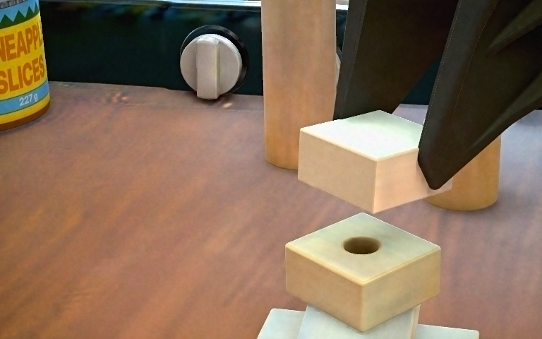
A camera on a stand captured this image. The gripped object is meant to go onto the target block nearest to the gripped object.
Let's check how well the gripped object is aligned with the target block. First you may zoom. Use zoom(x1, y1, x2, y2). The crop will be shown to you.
zoom(200, 39, 500, 339)
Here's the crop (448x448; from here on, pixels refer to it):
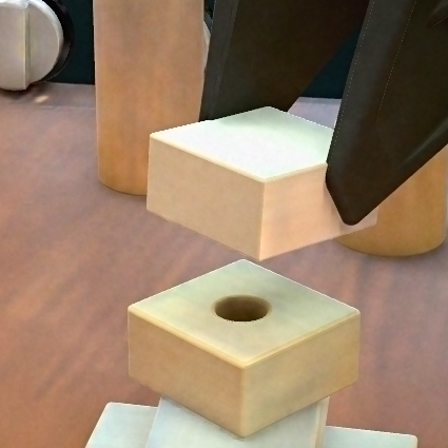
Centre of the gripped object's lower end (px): [260, 218]
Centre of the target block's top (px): [243, 307]
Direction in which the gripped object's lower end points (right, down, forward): [-0.03, 0.94, 0.35]
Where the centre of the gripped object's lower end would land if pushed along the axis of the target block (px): [259, 301]
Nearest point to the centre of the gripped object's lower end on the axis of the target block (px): [244, 224]
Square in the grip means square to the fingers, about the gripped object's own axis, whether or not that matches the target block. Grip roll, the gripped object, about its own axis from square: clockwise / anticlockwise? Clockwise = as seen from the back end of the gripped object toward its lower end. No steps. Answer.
Clockwise
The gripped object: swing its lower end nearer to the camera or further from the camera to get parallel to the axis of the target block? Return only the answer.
Further
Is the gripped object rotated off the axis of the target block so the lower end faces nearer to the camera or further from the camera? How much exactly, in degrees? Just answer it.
Nearer, 3°
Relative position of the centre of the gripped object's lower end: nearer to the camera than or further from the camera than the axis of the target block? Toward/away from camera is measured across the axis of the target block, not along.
Further
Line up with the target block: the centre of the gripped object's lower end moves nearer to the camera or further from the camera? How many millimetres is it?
Nearer, 2.7 mm
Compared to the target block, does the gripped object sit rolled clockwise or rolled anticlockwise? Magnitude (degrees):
Clockwise, 1°
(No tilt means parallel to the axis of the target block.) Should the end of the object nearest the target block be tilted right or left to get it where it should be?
right
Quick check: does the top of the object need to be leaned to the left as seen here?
Yes.
